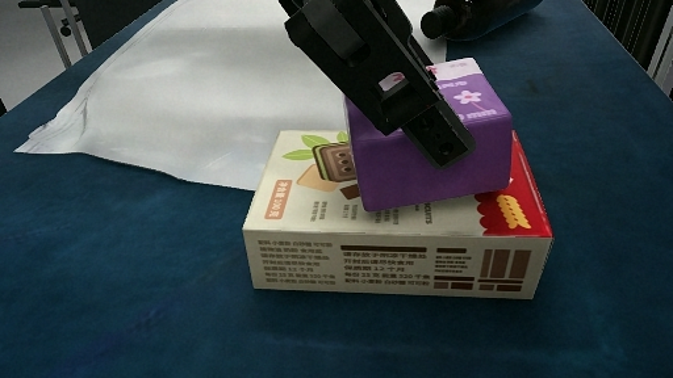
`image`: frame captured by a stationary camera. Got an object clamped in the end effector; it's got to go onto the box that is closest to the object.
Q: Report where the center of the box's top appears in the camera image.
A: (392, 174)
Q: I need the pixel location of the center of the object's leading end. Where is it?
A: (421, 163)
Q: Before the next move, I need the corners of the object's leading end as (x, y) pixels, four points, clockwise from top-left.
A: (350, 142), (472, 119), (510, 190), (359, 216)
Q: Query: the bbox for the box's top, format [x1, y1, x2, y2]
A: [238, 128, 556, 240]
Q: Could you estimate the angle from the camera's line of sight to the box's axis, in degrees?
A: 54
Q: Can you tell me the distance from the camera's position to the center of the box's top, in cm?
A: 27.2 cm
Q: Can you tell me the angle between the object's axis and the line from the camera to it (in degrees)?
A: 54
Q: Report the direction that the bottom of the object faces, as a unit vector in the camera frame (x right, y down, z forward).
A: [0.19, 0.77, 0.61]
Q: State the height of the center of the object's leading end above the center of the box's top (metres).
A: 0.0061
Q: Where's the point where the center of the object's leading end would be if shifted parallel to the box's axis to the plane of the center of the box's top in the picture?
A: (420, 172)
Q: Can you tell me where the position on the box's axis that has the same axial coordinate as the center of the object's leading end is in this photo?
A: (392, 165)
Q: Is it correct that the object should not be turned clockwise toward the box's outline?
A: No
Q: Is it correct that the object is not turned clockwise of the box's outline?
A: Yes
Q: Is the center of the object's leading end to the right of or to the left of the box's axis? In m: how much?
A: 0.0154 m right
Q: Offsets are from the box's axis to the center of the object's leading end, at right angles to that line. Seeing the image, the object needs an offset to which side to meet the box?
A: The left
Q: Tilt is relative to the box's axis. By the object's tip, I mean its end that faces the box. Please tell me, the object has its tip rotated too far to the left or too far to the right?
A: Too far to the right.
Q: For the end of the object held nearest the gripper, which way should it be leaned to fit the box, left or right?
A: right
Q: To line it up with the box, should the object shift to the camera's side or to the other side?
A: the camera's side
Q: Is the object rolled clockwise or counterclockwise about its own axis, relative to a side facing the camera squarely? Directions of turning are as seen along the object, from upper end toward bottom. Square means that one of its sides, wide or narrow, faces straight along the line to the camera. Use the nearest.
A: counterclockwise
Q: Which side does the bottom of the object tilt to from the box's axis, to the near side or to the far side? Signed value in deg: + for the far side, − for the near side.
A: +2
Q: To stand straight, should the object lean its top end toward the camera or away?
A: away
